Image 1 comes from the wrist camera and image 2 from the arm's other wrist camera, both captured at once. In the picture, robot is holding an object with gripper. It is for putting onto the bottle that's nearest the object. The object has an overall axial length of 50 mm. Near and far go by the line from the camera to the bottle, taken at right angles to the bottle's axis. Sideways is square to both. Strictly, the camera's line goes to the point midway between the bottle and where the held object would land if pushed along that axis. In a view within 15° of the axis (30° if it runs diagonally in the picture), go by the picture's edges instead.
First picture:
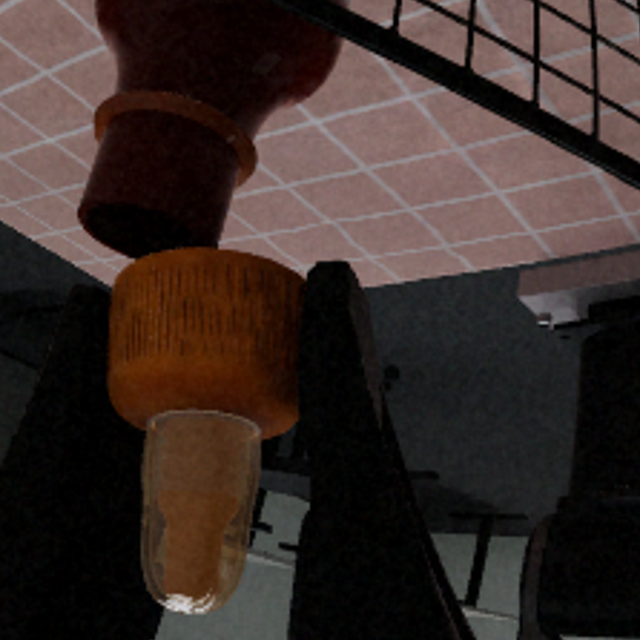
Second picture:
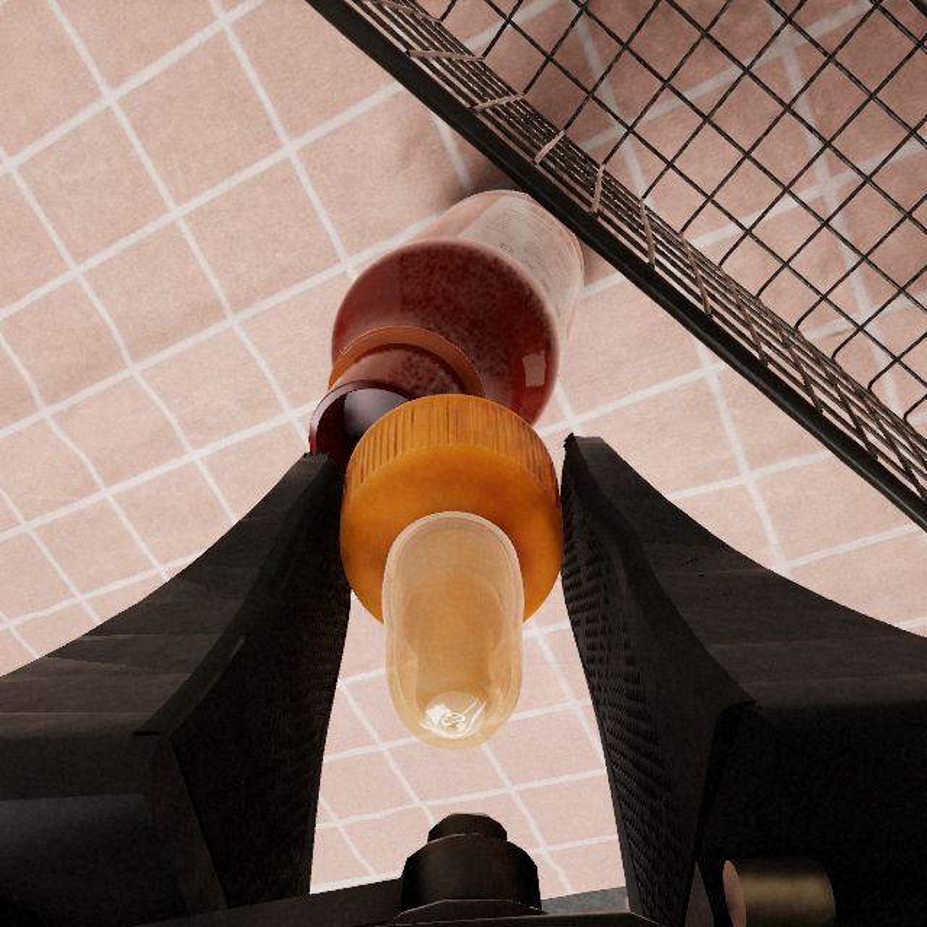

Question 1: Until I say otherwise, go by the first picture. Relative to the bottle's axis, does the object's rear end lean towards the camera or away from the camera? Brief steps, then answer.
If it were straight, the object would be seen about 70° from end-on
It's seen about 63° from end-on
Its rear end leans 70 - 63 = 7° towards the camera, so its leading end points away from the camera
Final answer: towards

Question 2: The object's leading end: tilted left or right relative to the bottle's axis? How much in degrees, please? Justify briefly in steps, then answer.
Leading end at [214, 297]
30 mm back along its center line: [197, 480]
If it were straight, that would be at [161, 477]
The difference has a component of 33.4 px right
At about 6.86 px/mm, that's 33.4 / 6.86 = 4.9 mm
Its rear end leans asin(4.9 / 30) = 9° that way, so its leading end points left
Final answer: 9 degrees left

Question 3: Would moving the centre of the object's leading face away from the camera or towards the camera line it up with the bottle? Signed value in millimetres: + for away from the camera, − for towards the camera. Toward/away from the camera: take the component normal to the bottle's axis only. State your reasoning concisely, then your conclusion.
The first picture: leading end at [214, 297], bottle at [145, 236]
The second picture: leading end at [451, 493], bottle at [378, 449]
Let g be the gap along the axis, d the offset away from the first picture's camera, and s the offset to the right in the first picture
s ≈ 13.7 mm
In the first picture it looks 5.9 mm out along the axis: 0.92 g + 0.39 d - 0.02 s = 5.9
In the second picture it looks -0.7 mm out along the axis: 0.51 g + 0.85 d - 0.13 s = -0.7
Solving: g = 8.3 mm, d = -3.7 mm
Final answer: 3.7
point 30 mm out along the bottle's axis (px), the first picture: [89, 404]
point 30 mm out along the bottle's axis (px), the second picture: [311, 546]
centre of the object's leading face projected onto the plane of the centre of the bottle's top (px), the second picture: [461, 469]
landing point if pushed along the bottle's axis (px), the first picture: [226, 251]
